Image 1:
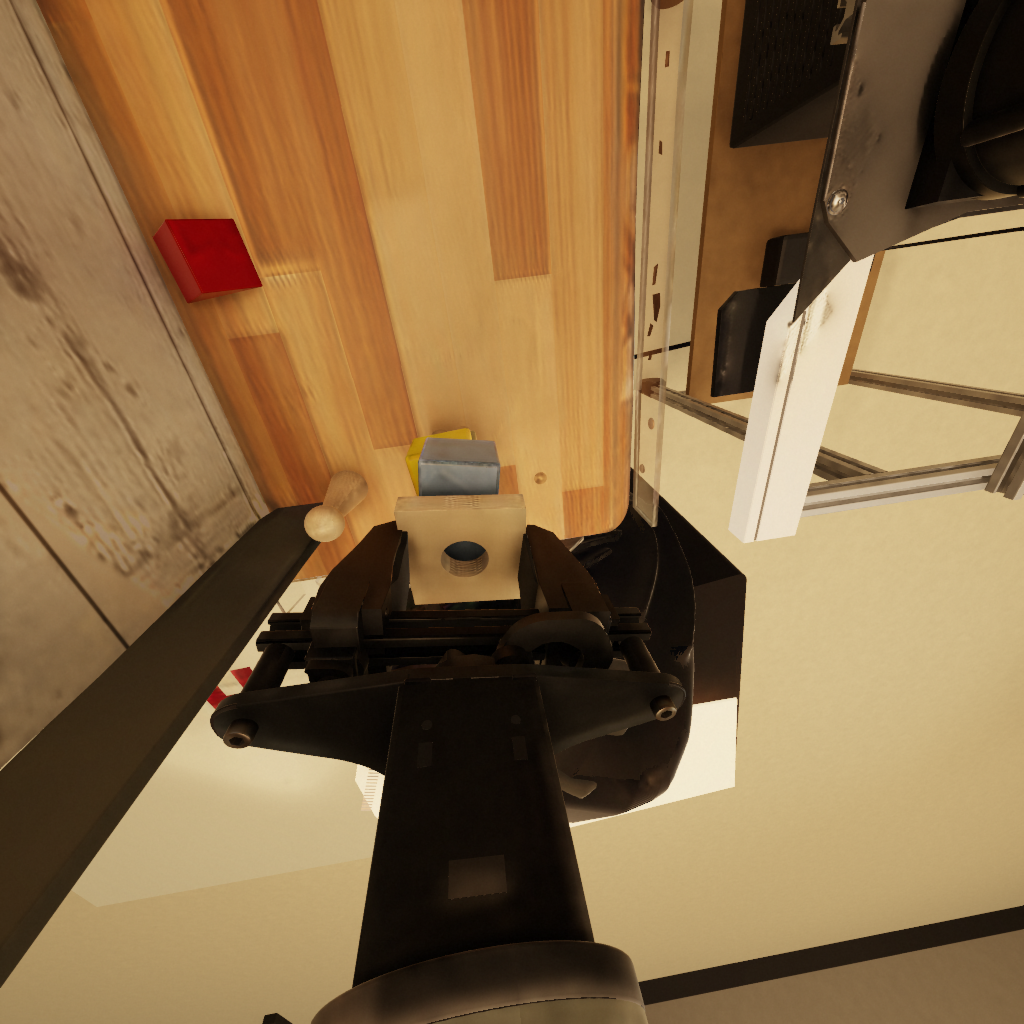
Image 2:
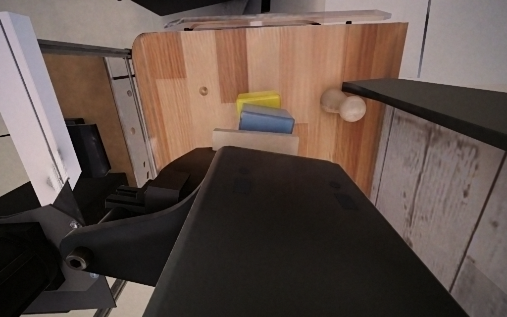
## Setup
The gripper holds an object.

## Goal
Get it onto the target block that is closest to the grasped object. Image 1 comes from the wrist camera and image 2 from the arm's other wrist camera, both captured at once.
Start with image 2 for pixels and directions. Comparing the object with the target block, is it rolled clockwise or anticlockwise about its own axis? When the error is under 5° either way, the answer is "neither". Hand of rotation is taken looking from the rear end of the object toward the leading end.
anticlockwise
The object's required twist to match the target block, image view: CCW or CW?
CW
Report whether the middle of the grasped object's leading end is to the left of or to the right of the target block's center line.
left
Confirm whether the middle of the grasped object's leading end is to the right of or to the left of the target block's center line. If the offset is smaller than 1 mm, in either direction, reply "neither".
left
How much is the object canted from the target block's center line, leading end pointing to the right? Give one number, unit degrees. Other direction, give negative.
-1
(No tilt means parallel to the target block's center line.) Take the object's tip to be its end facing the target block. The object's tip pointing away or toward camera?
away
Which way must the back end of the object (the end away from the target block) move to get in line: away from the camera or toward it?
Away from the camera
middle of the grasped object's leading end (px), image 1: (466, 543)
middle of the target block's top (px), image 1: (458, 535)
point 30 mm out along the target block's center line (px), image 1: (456, 584)
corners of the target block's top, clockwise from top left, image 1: (416, 459), (501, 463), (491, 597), (420, 597)
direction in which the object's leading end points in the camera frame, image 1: [-0.10, -0.56, 0.82]
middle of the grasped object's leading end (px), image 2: (253, 170)
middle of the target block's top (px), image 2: (259, 167)
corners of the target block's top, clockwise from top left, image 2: (240, 110), (296, 119), (274, 213), (227, 207)
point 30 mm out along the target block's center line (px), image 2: (261, 194)
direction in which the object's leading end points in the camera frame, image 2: [-0.03, -0.26, 0.96]
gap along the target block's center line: 5.4 mm
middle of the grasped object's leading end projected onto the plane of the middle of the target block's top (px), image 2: (253, 166)
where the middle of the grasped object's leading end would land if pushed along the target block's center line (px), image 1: (466, 535)
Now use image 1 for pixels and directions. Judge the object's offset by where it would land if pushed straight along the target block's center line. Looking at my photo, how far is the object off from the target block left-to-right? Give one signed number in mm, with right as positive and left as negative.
+3.1 mm
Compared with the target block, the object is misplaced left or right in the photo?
Right
